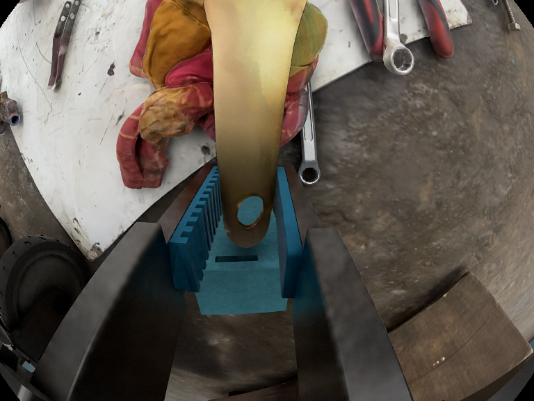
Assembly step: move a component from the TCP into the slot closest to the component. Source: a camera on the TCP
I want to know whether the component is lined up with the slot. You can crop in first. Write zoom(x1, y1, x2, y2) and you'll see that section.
zoom(150, 70, 380, 300)
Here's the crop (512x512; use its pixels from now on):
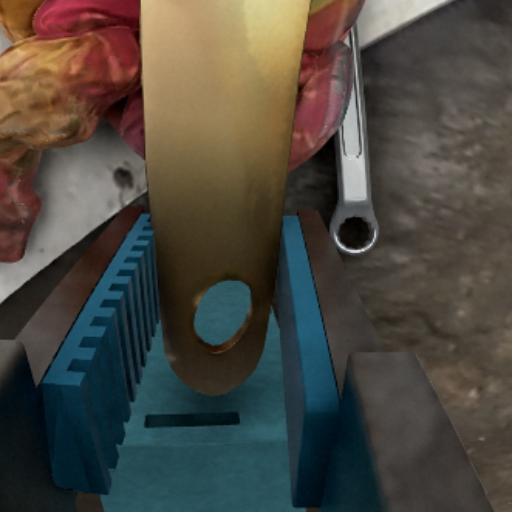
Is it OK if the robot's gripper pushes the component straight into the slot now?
No. Shift the component 5 mm left and 3 mm to the far side. Then push it straight in.
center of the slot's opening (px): [191, 419]
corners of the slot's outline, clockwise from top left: [145, 414], [238, 411], [240, 424], [143, 427]
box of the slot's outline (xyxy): [143, 411, 240, 427]
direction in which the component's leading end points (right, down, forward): [-0.04, 0.90, 0.44]
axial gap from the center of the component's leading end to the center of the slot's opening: 9 mm
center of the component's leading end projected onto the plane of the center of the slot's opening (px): [215, 427]
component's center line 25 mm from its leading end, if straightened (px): [211, 272]
